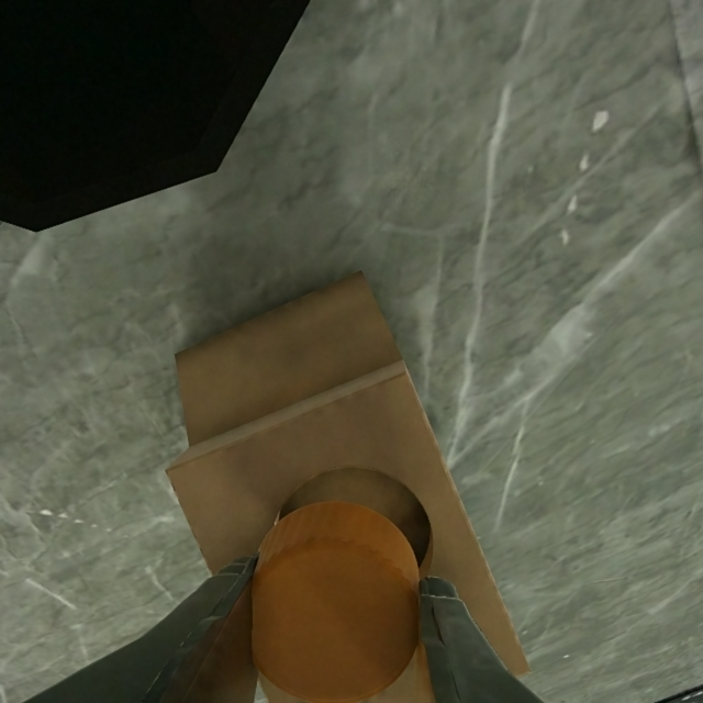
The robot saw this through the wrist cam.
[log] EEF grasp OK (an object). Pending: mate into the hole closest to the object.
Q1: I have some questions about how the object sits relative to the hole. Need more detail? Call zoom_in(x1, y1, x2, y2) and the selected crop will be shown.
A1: zoom_in(160, 403, 460, 703)
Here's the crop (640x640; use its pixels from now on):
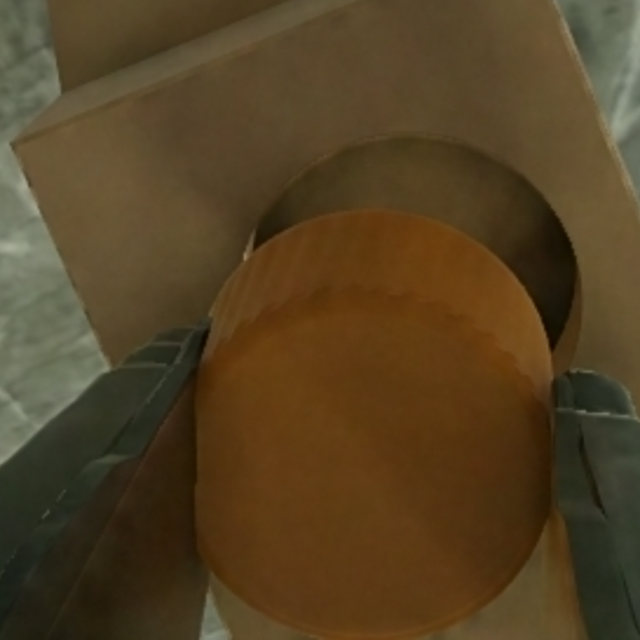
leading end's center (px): [374, 378]
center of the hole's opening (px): [410, 302]
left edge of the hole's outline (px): [239, 281]
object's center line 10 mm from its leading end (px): [366, 438]
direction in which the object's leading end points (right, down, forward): [0.04, -0.18, 0.98]
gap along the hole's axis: 10.4 mm
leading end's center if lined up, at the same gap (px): [405, 345]
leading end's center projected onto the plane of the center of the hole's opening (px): [380, 333]
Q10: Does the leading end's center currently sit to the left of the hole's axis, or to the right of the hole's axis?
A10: left
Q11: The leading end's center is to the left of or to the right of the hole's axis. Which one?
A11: left
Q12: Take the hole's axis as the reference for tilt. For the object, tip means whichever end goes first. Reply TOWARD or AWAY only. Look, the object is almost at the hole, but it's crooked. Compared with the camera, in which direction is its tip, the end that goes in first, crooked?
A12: TOWARD
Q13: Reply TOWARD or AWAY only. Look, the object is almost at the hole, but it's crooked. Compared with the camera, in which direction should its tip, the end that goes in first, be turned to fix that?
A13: AWAY
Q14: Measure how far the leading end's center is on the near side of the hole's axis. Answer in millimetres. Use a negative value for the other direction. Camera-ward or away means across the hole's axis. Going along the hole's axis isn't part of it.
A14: -2.9
